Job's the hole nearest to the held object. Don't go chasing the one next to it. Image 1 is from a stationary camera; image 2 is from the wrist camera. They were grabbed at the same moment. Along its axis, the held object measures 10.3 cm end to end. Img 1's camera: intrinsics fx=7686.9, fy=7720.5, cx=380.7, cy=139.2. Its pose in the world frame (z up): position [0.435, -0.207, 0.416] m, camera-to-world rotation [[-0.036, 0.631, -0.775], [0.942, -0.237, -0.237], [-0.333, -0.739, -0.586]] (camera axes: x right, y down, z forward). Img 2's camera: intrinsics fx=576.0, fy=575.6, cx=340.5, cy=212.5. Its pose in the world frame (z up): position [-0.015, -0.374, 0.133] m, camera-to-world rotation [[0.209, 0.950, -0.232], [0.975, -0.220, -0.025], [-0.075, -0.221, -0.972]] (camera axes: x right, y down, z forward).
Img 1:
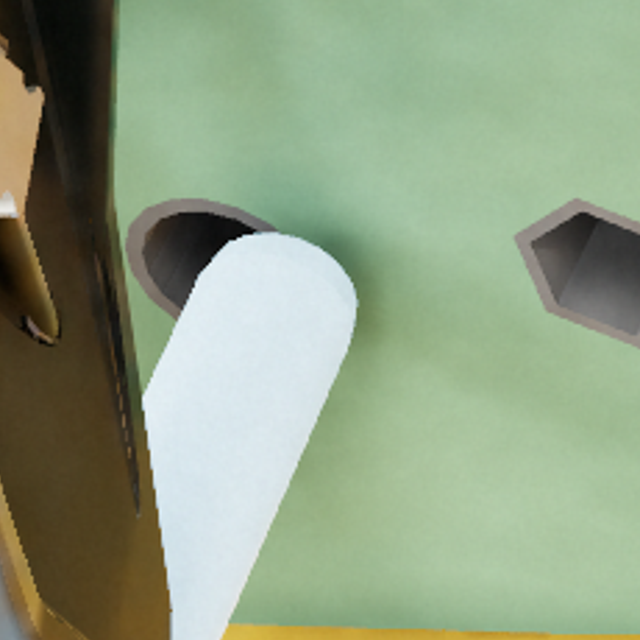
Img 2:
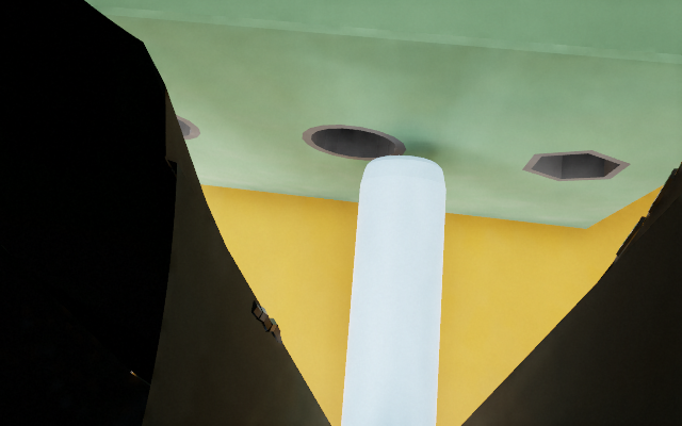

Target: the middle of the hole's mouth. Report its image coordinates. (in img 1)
(223, 273)
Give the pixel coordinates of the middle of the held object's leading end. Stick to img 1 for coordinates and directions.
(288, 279)
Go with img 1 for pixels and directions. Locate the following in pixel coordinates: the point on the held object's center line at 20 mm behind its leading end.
(209, 454)
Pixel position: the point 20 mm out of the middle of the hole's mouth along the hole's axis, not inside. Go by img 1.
(132, 444)
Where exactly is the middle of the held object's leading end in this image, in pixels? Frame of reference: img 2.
(404, 165)
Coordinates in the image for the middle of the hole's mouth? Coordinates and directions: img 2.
(353, 144)
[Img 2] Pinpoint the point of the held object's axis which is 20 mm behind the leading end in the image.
(396, 291)
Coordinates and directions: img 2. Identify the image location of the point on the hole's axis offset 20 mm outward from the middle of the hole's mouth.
(337, 262)
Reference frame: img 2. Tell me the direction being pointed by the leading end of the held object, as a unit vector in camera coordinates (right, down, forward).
[0.08, -0.97, 0.21]
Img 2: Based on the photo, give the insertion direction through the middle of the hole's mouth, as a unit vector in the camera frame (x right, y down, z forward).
[0.14, -0.97, 0.21]
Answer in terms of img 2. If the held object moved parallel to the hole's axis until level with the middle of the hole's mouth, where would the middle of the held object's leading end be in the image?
(406, 143)
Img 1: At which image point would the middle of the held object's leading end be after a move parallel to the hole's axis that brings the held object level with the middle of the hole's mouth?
(304, 248)
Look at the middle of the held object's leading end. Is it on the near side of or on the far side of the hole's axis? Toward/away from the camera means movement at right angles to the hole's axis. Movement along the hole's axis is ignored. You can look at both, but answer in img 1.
Near side
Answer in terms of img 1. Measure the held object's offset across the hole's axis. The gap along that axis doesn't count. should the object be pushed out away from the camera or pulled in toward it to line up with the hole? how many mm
pushed out away from the camera, 7.7 mm
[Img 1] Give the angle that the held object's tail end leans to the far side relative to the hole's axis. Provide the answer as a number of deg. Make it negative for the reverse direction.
-2
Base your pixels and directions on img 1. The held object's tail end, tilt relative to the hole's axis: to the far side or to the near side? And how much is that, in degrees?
Near side, 2 degrees
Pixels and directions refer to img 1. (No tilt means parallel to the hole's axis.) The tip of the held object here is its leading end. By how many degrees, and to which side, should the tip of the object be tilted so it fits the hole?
3° to the right
